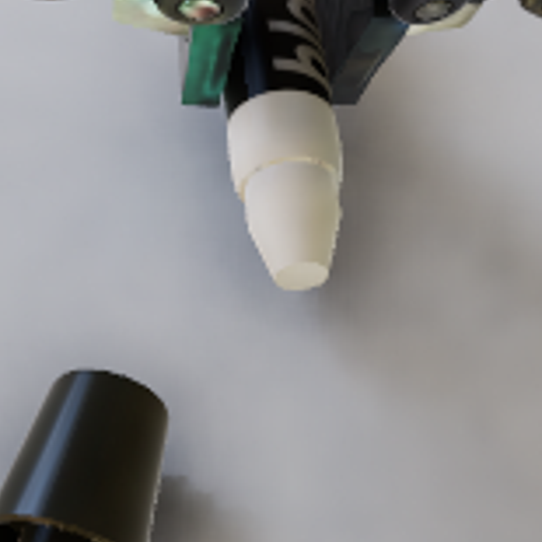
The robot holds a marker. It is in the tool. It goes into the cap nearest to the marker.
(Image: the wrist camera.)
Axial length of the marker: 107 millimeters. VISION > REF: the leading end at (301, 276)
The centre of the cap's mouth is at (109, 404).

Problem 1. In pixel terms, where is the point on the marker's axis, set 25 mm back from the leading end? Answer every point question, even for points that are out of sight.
(283, 143)
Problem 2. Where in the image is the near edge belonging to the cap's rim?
(113, 374)
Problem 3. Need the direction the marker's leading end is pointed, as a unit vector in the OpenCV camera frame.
[0.00, 0.81, -0.58]
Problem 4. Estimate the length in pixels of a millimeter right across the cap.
7.6
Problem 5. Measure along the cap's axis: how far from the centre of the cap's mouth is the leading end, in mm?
28 mm
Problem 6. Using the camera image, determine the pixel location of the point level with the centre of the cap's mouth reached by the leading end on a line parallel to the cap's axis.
(272, 438)
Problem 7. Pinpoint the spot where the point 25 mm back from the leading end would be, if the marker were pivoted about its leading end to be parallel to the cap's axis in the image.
(319, 163)
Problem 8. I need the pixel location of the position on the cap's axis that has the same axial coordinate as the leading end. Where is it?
(159, 249)
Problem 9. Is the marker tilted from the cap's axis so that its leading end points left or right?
Right
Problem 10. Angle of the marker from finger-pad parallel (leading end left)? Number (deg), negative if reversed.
0
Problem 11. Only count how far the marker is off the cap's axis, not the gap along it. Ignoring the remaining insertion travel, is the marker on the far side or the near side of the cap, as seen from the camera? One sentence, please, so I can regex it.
It is on the near side.
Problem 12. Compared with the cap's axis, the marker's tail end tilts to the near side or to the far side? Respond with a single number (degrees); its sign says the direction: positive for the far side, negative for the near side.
-9
